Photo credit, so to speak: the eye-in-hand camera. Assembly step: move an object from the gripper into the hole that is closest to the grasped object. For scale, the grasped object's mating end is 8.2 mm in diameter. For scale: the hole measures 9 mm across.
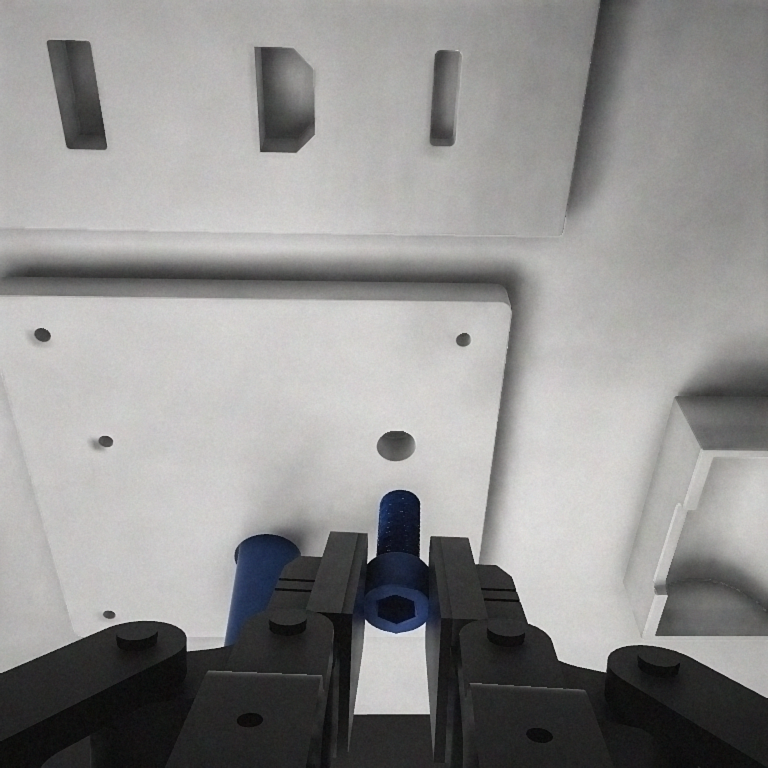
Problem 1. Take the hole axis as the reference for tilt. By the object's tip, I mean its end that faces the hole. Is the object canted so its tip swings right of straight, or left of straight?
Right

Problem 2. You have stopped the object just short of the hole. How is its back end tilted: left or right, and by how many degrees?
Left, 4°

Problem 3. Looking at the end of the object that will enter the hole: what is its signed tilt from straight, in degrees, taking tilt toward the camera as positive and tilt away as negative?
-2°

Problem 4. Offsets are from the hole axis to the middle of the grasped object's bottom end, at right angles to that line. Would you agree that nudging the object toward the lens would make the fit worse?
Yes

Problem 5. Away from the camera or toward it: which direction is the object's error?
Toward the camera.

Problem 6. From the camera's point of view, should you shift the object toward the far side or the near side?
The far side
